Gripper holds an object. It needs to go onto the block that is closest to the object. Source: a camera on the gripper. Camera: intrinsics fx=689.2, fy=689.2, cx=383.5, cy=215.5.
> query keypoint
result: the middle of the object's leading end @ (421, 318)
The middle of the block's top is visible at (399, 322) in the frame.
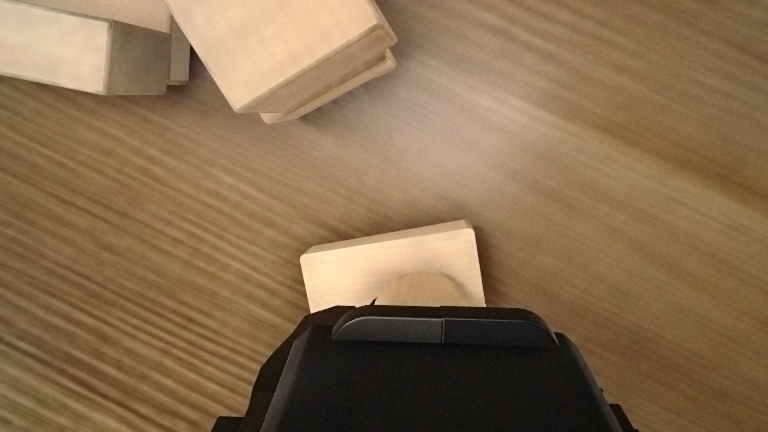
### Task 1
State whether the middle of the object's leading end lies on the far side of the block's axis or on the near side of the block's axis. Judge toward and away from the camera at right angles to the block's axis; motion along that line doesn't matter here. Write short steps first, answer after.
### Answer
Leading end at (421, 318), block at (399, 322)
Gap along the axis ≈ 4.7 mm
Pushed straight on, it lands at (421, 312)
Its miss has a component of 13.3 px to the near side
Scale that way ≈ 3.73 px/mm
Offset = 13.3 / 3.73 = 3.6 mm
Answer: Near side
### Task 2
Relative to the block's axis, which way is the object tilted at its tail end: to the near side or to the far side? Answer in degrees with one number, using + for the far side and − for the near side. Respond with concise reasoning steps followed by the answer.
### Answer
Leading end at (421, 318)
10 mm back along its center line: (421, 332)
If it were straight, that would be at (419, 331)
The difference has a component of 0.3 px to the far side
At about 4.05 px/mm, that's 0.3 / 4.05 = 0.1 mm
Its tail end leans asin(0.1 / 10) = 1° that way, so its leading end points to the near side
Answer: 1
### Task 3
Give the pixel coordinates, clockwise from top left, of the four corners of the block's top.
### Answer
(298, 254), (473, 226), (500, 389), (330, 412)
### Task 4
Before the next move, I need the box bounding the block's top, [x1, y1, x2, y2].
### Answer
[298, 226, 500, 412]
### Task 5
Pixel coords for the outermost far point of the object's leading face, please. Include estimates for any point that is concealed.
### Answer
(414, 363)
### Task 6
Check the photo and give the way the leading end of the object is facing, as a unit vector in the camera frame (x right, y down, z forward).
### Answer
[0.04, -0.18, 0.98]
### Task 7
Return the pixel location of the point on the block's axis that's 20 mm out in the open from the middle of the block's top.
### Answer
(394, 350)
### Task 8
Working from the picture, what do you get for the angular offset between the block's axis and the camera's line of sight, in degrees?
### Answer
19°
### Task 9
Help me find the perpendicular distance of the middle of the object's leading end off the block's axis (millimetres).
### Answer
6.3 mm
